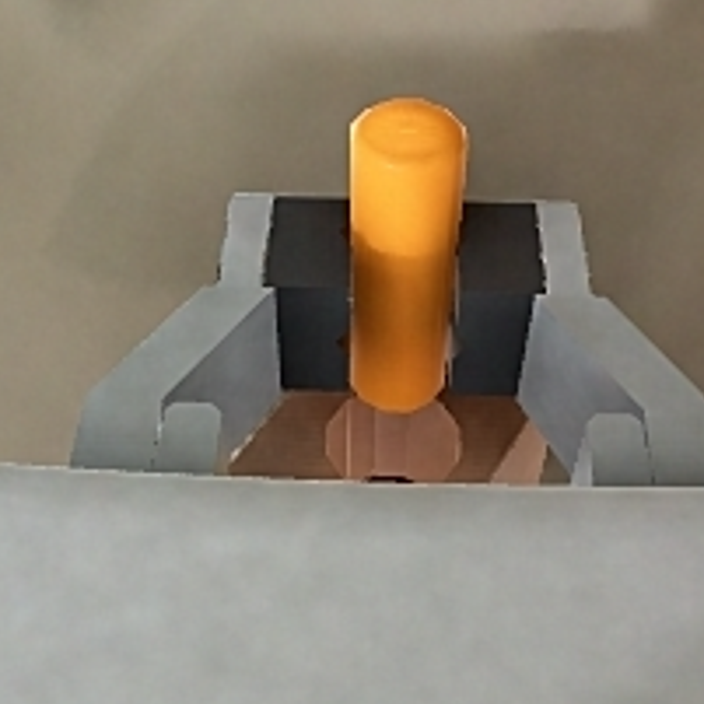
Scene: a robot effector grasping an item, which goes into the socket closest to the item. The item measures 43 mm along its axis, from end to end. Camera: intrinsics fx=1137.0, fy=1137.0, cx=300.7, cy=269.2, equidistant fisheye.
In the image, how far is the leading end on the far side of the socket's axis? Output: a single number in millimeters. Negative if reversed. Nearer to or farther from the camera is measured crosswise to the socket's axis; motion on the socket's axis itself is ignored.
+9
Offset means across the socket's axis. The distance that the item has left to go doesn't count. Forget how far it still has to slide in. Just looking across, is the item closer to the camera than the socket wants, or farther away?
farther away
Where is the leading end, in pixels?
(396, 380)
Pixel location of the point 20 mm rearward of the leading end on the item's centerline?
(402, 277)
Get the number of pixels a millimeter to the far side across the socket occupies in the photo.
6.1
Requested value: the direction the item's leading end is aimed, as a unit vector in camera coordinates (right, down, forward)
[0.03, 0.69, 0.72]
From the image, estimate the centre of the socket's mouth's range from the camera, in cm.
15.0 cm
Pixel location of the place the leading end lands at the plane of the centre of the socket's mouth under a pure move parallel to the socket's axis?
(395, 389)
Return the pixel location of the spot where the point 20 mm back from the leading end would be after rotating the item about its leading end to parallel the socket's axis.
(403, 276)
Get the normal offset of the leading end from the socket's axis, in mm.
9
